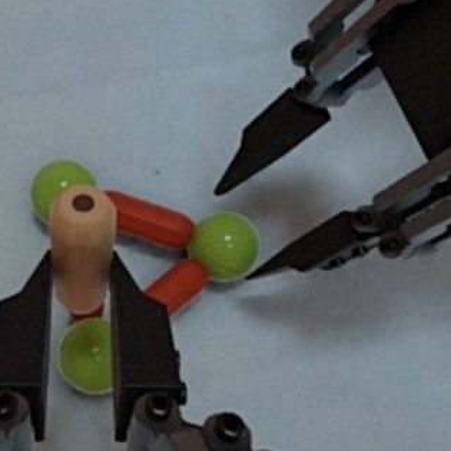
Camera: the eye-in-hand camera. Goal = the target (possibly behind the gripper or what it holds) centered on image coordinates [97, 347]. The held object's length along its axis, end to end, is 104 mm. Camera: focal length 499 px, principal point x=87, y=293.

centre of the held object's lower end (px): x=79, y=329
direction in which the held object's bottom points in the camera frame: [-0.02, 0.48, 0.88]
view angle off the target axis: 12.3°
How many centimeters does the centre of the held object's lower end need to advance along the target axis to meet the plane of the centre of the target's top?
Can't tell exactly from nearly end-on: roughly 1.30 to 3.50 cm. A side view would settle it.
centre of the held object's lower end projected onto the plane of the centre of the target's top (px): x=79, y=339
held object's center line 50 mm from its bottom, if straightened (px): x=83, y=288
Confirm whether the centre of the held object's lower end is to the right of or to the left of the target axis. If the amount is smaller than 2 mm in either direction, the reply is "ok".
left
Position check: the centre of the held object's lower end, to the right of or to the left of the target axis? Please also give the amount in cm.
left, 0.77 cm
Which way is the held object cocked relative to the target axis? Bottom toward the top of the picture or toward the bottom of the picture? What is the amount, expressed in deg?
down, 10.7°
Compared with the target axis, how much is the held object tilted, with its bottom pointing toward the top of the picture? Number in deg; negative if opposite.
-10.7
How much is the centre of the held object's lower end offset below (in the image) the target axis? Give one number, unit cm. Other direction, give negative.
-0.33
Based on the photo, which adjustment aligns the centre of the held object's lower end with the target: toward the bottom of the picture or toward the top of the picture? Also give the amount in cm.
down, 0.33 cm
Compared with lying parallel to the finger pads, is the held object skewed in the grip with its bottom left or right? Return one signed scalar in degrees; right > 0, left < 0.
0.3
